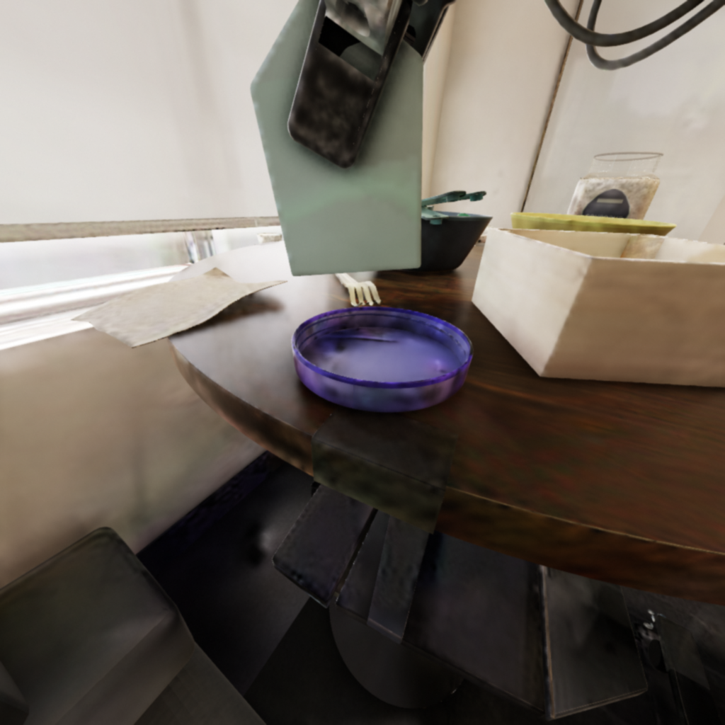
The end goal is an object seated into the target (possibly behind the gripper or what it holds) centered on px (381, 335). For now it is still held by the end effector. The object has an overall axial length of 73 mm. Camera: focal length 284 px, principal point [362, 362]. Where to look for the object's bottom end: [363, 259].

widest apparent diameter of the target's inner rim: 175 px
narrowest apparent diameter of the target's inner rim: 75 px
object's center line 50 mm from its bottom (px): [351, 117]
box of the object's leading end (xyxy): [291, 246, 421, 277]
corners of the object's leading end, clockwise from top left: [291, 277], [325, 253], [418, 246], [421, 269]
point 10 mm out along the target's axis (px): [383, 317]
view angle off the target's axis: 66°
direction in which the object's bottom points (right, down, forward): [0.09, 0.86, 0.50]
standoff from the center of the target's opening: 39.5 mm
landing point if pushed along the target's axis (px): [360, 338]
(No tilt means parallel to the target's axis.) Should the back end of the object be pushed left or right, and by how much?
Right, 7°
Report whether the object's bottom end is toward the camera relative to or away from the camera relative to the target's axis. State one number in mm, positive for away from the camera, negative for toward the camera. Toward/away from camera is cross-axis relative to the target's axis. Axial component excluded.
-5.7
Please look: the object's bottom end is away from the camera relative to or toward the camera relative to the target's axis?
toward
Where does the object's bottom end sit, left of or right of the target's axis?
left
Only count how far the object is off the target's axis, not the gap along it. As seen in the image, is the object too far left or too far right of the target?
Too far left
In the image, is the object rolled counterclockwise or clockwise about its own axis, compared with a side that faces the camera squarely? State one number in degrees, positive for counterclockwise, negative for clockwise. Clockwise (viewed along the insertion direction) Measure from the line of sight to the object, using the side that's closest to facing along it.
-9
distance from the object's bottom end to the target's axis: 12.4 mm
